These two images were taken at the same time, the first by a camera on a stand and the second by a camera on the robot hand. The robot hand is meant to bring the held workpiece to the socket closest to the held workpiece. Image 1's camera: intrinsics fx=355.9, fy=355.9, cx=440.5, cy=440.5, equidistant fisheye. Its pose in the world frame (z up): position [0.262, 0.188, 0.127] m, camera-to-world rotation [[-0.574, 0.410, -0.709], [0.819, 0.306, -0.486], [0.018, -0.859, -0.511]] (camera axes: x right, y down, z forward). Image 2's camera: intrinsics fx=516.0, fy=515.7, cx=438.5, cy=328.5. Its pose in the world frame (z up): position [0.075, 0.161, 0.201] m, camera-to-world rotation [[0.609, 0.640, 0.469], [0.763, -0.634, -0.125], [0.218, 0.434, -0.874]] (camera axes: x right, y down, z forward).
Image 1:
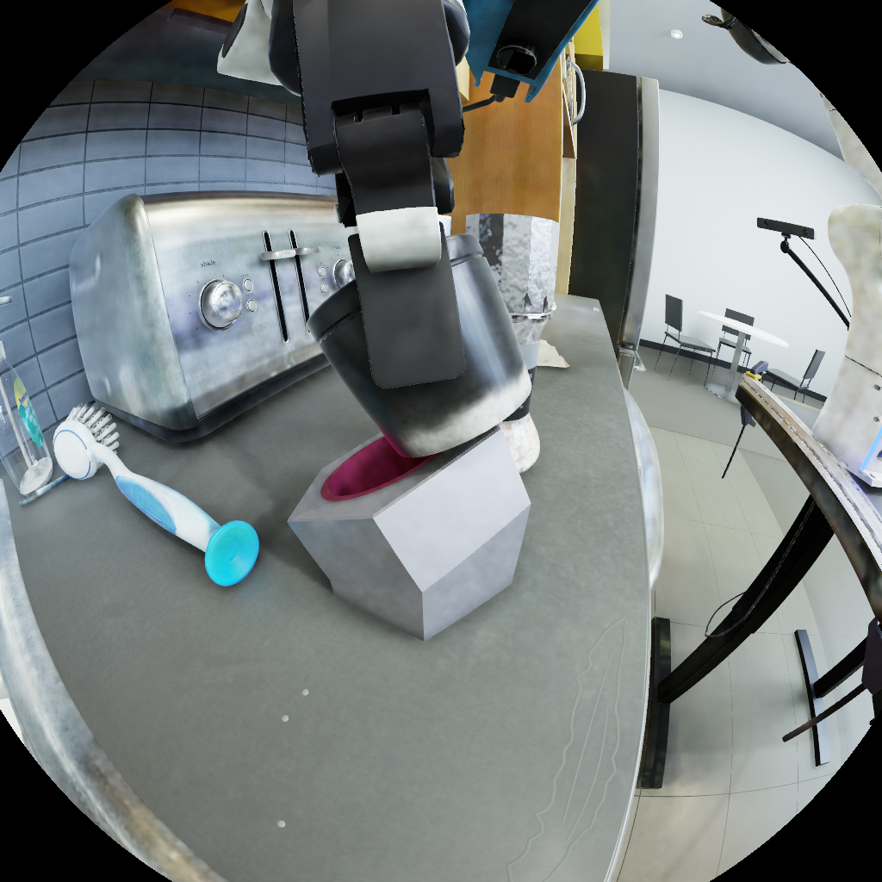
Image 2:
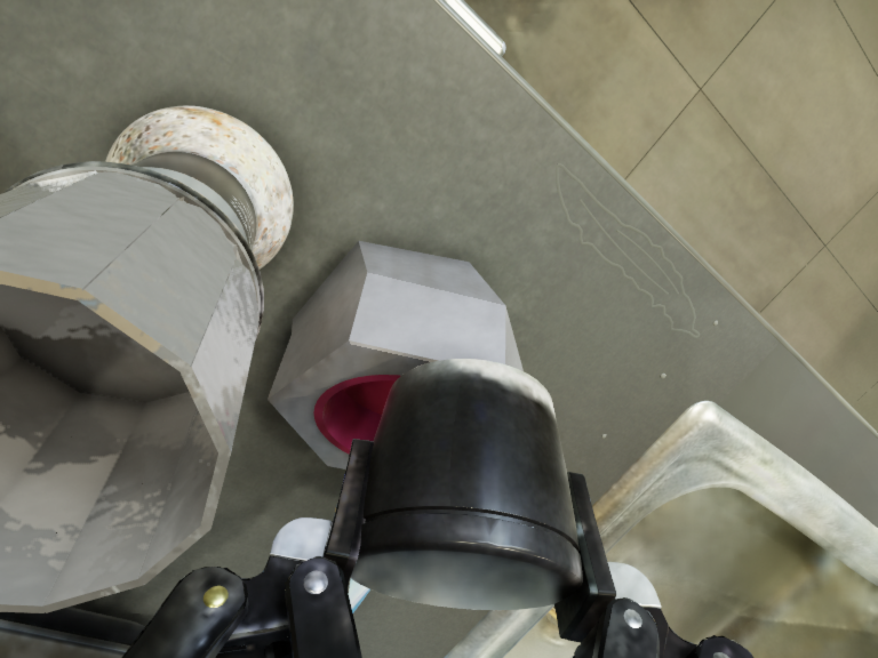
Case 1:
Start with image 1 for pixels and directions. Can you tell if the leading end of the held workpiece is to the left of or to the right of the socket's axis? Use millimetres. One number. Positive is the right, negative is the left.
29.6

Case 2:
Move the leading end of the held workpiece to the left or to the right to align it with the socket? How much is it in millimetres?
29.6 mm left

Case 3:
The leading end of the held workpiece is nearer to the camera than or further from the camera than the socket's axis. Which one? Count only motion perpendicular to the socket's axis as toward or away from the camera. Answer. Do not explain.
Nearer

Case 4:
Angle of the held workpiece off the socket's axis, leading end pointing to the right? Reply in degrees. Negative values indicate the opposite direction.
3

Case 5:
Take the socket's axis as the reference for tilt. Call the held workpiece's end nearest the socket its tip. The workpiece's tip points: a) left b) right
b

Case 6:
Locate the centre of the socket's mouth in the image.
(390, 452)

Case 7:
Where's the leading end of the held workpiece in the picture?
(463, 415)

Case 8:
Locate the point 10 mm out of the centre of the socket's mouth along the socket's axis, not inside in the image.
(378, 430)

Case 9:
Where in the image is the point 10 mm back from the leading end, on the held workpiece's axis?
(449, 389)

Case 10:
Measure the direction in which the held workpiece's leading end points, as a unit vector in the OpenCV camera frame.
[0.46, 0.83, 0.30]

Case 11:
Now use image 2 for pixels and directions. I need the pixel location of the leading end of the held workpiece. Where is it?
(469, 404)

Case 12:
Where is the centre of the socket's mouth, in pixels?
(402, 428)

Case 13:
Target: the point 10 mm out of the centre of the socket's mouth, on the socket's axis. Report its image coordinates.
(398, 453)

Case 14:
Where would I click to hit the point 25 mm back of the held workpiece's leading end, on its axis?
(464, 481)

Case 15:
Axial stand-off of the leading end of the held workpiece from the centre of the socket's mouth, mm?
6.1 mm

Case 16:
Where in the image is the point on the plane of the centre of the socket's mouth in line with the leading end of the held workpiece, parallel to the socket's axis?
(470, 388)

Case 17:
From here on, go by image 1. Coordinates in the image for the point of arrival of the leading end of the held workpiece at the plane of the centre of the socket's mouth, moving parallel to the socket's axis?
(470, 431)

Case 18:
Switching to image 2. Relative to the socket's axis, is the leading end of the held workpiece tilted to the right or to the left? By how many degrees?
0°

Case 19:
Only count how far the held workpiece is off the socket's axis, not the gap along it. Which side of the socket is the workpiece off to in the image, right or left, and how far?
Right, 21.4 mm

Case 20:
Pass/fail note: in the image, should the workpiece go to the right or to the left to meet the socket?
To the left
